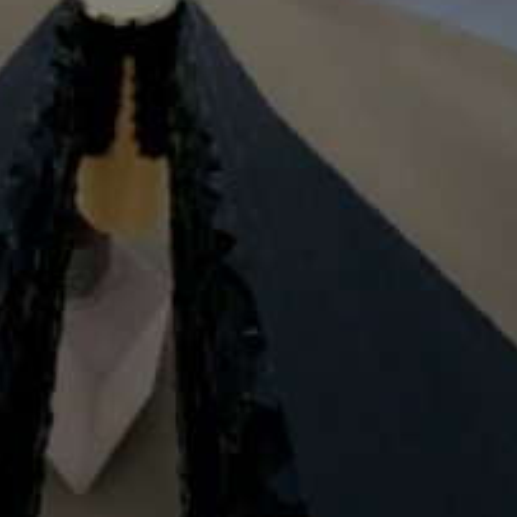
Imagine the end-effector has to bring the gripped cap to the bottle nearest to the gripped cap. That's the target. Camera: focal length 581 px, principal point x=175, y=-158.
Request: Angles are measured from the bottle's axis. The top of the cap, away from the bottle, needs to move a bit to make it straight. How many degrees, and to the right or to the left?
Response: 5.2° to the right
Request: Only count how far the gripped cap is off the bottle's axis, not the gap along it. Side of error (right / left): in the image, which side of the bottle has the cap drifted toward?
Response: Right
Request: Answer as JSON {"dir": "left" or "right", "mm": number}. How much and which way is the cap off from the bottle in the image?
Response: {"dir": "right", "mm": 6.3}
